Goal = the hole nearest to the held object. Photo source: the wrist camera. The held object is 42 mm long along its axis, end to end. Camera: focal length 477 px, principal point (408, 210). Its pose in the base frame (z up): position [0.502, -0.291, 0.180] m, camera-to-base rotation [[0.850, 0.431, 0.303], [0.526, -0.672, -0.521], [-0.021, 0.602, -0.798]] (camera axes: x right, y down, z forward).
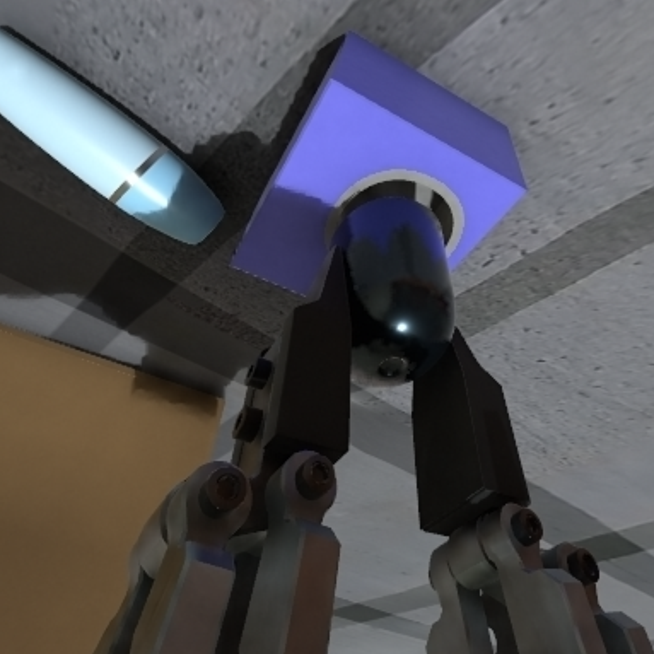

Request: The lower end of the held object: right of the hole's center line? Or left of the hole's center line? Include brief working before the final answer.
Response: Leading end at (384, 245), hole at (393, 232)
Gap along the axis ≈ 7.8 mm
Pushed straight in, it lands at (386, 229)
Its miss has a component of 7.0 px left
Scale that way ≈ 3.21 px/mm
Offset = 7.0 / 3.21 = 2.2 mm
Answer: left

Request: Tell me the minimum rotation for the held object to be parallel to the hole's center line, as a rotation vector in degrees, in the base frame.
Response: [2, -5, 0]

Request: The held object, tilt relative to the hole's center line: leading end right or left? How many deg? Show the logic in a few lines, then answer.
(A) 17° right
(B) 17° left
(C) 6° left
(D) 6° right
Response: Leading end at (384, 245)
30 mm back along its center line: (389, 326)
If it were straight, that would be at (377, 325)
The difference has a component of 12.0 px right
At about 4.03 px/mm, that's 12.0 / 4.03 = 3.0 mm
Its tail end leans asin(3.0 / 30) = 6° that way, so its leading end points left
Answer: C

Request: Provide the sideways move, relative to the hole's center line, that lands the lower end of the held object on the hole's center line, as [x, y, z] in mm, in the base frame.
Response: [2.5, -0.2, 0.0]

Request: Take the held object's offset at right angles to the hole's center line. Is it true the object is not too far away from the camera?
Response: Yes

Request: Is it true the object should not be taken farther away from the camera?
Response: No

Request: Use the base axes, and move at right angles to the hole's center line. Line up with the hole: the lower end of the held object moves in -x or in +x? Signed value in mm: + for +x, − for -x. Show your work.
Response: Move right ≈ 2.2 mm, along [0.89, 0.45, 0.00]
Move away from the camera ≈ 1.3 mm, along [0.45, -0.89, 0.00]
x: 2.2 × 0.89 + 1.3 × 0.45 = 2.5 mm
Answer: 2.5
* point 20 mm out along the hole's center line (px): (389, 278)
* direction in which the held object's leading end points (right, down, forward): [-0.08, -0.61, 0.79]
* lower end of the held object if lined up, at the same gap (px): (392, 249)
